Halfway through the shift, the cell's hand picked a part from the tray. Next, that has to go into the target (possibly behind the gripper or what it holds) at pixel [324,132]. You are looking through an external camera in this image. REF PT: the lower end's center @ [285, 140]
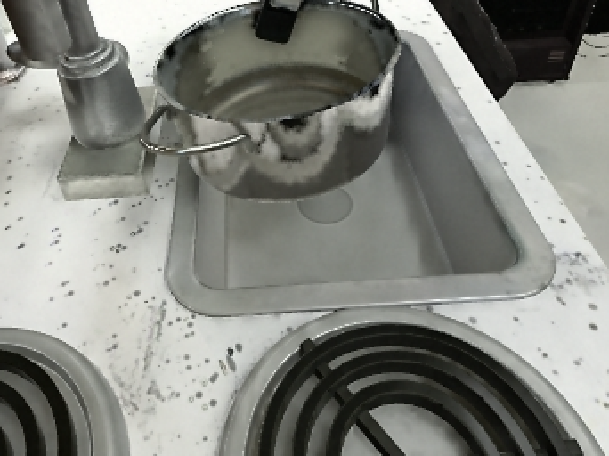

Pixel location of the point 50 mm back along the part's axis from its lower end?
[274, 67]
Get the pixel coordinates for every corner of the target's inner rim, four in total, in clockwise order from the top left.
[206, 52], [405, 35], [529, 269], [192, 290]
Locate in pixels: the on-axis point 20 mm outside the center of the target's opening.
[325, 106]
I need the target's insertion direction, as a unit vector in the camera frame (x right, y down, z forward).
[0.09, 0.77, 0.63]
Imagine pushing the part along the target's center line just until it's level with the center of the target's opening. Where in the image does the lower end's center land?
[286, 156]
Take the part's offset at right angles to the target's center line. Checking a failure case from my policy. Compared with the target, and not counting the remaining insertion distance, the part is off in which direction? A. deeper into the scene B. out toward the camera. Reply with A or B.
B
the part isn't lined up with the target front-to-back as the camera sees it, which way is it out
forward, toward the camera
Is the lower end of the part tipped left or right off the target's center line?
right
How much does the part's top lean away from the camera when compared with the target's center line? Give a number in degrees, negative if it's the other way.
1
